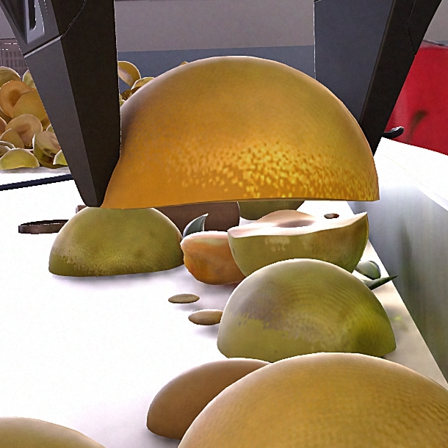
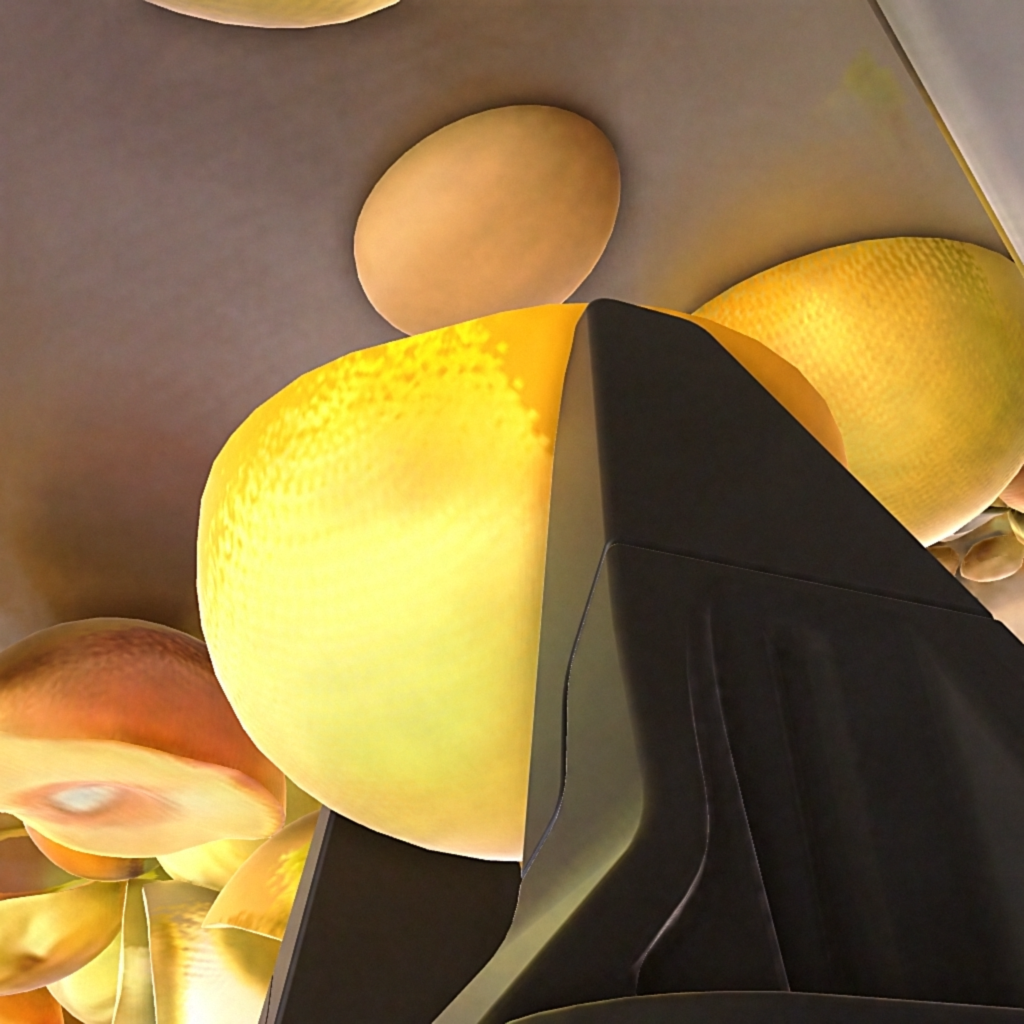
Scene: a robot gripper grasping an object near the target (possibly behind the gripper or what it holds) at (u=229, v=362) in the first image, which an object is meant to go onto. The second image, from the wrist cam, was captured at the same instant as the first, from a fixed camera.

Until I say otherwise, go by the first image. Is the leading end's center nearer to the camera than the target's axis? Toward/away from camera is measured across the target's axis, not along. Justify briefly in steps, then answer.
The first image: leading end at (235, 204), target at (229, 362)
The second image: leading end at (526, 527), target at (494, 297)
Let g be the gap along the axis, d the offset away from the first image's camera, and s the offset to the right in the first image
s ≈ 3.1 mm
In the first image it looks 35.6 mm out along the axis: 0.96 g + 0.28 d = 35.6
In the second image it looks 23.6 mm out along the axis: 0.73 g - 0.54 d - 0.42 s = 23.6
Solving: g = 36.2 mm, d = 2.9 mm
=> No

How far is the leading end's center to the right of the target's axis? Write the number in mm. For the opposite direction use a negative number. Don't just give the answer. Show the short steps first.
Leading end at (235, 204), target at (229, 362)
Gap along the axis ≈ 36.2 mm
Pushed straight on, it lands at (242, 358)
Its miss has a component of 13.5 px to the right
Scale that way ≈ 4.32 px/mm
Offset = 13.5 / 4.32 = 3.1 mm
=> 3.1

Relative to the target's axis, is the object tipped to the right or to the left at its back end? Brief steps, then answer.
Leading end at (235, 204)
30 mm back along its center line: (234, 71)
If it were straight, that would be at (229, 70)
The difference has a component of 4.7 px to the right
At about 4.47 px/mm, that's 4.7 / 4.47 = 1.1 mm
Its back end leans asin(1.1 / 30) = 2° that way, so its leading end points to the left
=> Right

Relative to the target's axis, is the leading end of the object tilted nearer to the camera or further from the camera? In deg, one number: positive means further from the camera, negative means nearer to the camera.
-4

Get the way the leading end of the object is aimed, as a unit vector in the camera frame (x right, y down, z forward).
[0.01, 1.00, 0.08]

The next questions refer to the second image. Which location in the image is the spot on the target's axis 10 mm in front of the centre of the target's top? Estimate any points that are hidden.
(501, 359)

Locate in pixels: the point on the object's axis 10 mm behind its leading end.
(534, 609)

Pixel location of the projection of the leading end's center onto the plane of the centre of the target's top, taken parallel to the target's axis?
(496, 271)

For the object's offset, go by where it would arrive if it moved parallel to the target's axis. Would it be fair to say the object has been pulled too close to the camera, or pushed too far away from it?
pulled
